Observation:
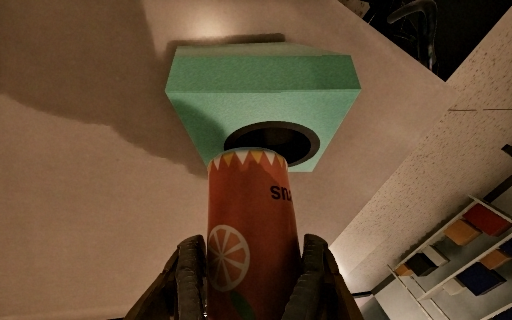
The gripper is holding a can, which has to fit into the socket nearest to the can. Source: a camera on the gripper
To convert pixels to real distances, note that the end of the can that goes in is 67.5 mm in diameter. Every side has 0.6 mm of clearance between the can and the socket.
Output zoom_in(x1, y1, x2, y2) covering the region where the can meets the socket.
zoom_in(80, 40, 360, 320)
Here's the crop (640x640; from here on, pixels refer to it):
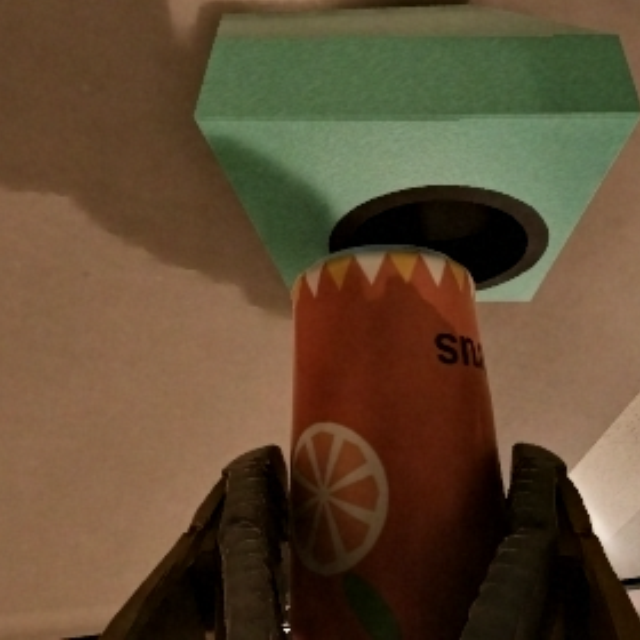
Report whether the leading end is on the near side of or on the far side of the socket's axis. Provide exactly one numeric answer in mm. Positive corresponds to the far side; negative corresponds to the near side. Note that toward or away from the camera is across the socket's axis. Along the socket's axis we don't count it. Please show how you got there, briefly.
Leading end at (382,274), socket at (437,252)
Gap along the axis ≈ 9.3 mm
Pushed straight in, it lands at (382,252)
Its miss has a component of 0.1 px to the far side
Scale that way ≈ 1.26 px/mm
Offset = 0.1 / 1.26 = 0.1 mm
Answer: 0.1
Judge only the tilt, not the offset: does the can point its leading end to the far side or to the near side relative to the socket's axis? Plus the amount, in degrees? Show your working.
If it were straight, the can would be seen about 63° from end-on
It's seen about 68° from end-on
Its back end leans 68 - 63 = 5° to the far side, so its leading end points to the near side
Answer: 5° to the near side
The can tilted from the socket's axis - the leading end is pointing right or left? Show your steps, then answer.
Leading end at (382,274)
50 mm back along its center line: (390,409)
If it were straight, that would be at (379,407)
The difference has a component of 10.7 px right
At about 2.96 px/mm, that's 10.7 / 2.96 = 3.6 mm
Its back end leans asin(3.6 / 50) = 4° that way, so its leading end points left
Answer: left
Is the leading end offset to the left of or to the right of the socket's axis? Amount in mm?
21.5 mm left
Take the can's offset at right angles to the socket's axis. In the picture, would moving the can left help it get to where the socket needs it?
No
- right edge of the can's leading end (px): (455,268)
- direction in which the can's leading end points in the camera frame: [-0.08, -0.92, 0.38]
